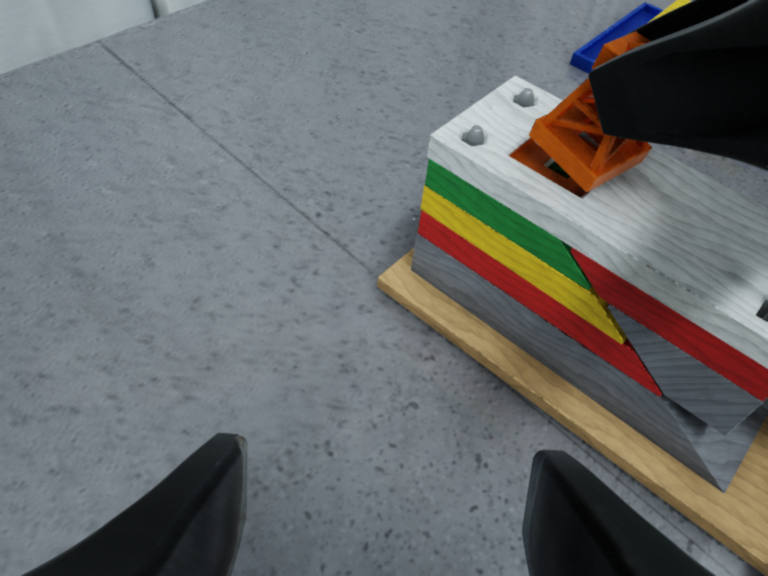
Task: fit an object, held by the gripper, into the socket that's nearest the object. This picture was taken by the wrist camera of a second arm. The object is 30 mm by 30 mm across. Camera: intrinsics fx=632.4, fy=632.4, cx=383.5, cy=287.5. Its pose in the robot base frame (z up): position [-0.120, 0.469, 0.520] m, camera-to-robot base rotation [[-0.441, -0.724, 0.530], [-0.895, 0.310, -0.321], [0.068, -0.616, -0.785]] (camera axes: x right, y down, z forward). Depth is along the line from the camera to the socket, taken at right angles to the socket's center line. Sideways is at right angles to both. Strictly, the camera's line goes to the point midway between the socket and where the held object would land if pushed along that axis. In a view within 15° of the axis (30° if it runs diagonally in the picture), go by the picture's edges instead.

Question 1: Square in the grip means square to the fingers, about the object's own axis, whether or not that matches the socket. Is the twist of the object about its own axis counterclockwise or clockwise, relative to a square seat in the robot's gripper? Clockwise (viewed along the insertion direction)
Clockwise

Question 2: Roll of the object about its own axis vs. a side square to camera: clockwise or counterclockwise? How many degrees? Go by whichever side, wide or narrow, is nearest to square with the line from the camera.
23° clockwise

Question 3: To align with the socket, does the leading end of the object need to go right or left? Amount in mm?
5 mm left

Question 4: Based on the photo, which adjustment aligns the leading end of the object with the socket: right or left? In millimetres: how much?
5 mm left

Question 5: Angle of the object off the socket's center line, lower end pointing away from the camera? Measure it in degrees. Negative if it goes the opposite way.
3

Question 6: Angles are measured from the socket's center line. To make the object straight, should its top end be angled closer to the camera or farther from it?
It should be angled farther from the camera.

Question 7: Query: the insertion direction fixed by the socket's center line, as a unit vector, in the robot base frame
[0.00, 0.00, -1.00]

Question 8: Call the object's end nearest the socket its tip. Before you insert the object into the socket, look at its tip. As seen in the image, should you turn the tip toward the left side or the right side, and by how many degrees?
The right side, 7 degrees

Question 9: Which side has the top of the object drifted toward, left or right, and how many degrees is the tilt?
Right, 7°

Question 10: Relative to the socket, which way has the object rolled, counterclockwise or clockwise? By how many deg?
12° clockwise

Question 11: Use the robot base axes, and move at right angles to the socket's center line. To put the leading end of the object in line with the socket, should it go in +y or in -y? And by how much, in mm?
2 mm +y

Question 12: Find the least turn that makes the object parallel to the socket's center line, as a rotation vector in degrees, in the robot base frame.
[-2, 8, 0]

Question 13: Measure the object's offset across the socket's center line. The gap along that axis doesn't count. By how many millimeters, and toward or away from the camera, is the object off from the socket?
2 mm toward the camera.
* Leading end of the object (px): (584, 149)
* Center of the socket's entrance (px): (566, 154)
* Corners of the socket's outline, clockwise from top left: (505, 153), (553, 115), (626, 155), (581, 197)
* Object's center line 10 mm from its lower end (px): (597, 128)
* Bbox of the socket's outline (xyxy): [505, 115, 626, 197]
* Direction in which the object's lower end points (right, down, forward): [-0.16, 0.53, 0.84]
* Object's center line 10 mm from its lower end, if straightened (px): (593, 126)
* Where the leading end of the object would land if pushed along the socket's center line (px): (579, 162)
